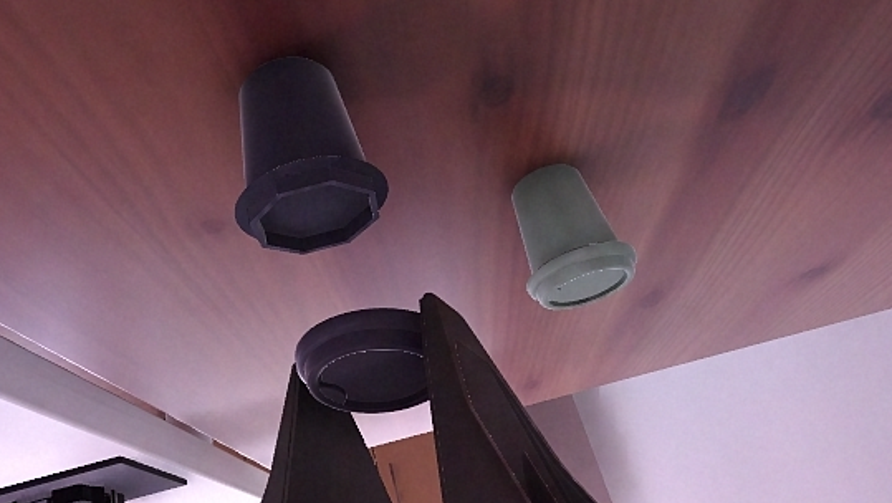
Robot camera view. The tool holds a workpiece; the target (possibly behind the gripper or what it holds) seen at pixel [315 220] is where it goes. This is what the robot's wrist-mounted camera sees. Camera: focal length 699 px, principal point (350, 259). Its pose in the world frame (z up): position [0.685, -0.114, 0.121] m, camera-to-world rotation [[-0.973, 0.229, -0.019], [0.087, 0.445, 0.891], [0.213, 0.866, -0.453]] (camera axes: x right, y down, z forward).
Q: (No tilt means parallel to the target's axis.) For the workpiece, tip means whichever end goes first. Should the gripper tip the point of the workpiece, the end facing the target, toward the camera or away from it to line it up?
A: Toward the camera
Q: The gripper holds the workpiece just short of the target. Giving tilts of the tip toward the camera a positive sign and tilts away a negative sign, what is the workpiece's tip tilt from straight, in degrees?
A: -12°
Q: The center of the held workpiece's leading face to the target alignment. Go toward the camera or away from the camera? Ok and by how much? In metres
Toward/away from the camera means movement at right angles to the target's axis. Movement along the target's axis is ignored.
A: Toward, 0.0124 m
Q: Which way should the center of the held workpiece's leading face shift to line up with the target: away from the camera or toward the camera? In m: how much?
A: Toward, 0.0124 m
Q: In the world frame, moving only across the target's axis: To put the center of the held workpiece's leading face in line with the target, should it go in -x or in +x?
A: +x
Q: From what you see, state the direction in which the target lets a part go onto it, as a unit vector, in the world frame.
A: [0.00, 0.00, -1.00]
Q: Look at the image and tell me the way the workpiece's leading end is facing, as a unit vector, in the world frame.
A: [-0.15, 0.20, -0.97]
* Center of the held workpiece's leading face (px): (375, 353)
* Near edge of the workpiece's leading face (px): (369, 307)
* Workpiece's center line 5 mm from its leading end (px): (377, 373)
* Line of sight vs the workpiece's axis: 59°
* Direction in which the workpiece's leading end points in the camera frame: [-0.04, -0.78, 0.62]
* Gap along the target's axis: 0.0295 m
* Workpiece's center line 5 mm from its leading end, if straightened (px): (381, 374)
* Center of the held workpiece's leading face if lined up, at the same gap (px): (343, 340)
